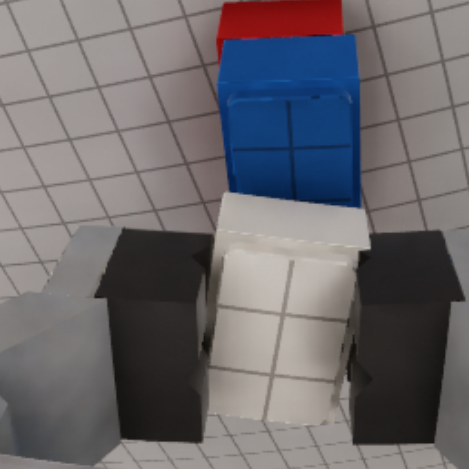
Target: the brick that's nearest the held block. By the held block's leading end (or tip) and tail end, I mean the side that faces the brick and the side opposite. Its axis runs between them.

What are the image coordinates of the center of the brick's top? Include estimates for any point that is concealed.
(297, 250)
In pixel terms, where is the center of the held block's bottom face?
(280, 290)
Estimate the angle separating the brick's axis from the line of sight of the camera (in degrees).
44
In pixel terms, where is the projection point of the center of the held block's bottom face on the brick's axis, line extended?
(296, 293)
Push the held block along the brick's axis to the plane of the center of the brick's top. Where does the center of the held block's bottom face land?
(282, 247)
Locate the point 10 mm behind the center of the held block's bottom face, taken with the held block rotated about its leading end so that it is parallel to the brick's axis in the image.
(276, 356)
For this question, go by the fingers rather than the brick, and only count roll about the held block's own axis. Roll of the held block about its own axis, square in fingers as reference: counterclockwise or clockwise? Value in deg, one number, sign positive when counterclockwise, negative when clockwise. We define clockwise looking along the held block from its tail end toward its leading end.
-8
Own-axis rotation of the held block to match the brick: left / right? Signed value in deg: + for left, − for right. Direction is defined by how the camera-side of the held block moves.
+11
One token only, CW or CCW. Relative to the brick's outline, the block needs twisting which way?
CCW
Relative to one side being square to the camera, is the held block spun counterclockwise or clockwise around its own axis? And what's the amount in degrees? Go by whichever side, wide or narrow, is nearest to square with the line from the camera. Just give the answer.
6 deg clockwise
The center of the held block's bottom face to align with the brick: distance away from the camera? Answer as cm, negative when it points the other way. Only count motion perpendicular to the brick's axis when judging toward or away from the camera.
+0.03
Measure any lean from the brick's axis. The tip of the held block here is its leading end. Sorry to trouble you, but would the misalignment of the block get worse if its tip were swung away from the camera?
Yes
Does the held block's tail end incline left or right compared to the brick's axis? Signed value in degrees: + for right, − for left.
0
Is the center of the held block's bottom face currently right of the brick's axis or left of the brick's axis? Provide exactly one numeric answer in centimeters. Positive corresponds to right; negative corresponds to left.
-0.19
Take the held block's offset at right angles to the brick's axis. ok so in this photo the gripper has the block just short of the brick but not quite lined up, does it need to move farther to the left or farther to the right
farther to the right
